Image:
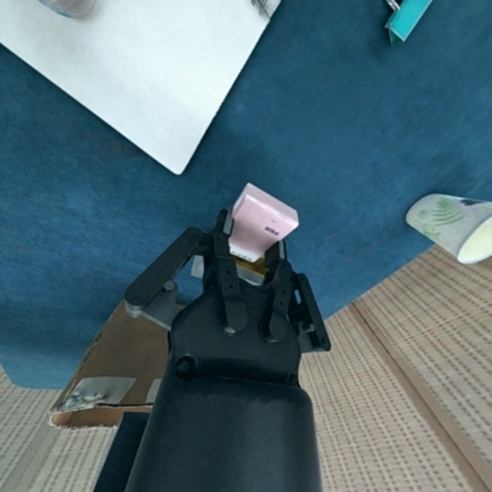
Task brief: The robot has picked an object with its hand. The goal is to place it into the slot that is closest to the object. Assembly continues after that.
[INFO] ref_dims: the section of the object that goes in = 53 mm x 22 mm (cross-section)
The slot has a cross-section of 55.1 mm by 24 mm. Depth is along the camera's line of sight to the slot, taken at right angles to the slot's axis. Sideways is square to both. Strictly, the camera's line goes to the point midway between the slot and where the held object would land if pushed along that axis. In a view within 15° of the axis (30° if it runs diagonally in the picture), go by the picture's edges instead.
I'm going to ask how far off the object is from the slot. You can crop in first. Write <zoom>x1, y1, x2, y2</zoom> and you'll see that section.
<zoom>120, 180, 290, 350</zoom>
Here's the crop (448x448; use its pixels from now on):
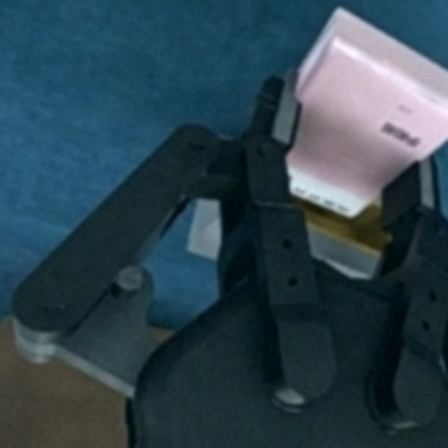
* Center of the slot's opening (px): (343, 212)
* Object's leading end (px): (304, 180)
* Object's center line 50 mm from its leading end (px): (365, 109)
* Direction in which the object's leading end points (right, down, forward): [-0.49, 0.52, 0.70]
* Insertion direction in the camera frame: [-0.55, 0.44, 0.71]
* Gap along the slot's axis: 3.5 mm
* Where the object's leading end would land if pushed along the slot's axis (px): (300, 184)
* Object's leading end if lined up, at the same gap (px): (348, 209)
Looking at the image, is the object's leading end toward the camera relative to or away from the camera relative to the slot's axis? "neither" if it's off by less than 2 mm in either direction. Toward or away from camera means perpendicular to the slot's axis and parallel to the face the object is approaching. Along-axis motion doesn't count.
Toward
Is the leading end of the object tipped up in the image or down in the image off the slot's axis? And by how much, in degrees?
Down, 6 deg
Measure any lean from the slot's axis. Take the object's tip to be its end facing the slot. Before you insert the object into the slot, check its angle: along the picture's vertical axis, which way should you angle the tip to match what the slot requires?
Up
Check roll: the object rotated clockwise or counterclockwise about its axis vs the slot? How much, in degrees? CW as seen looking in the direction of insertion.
Clockwise, 2 deg
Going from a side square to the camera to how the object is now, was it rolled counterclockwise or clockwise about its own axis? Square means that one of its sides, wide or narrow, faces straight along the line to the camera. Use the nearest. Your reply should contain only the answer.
Counterclockwise
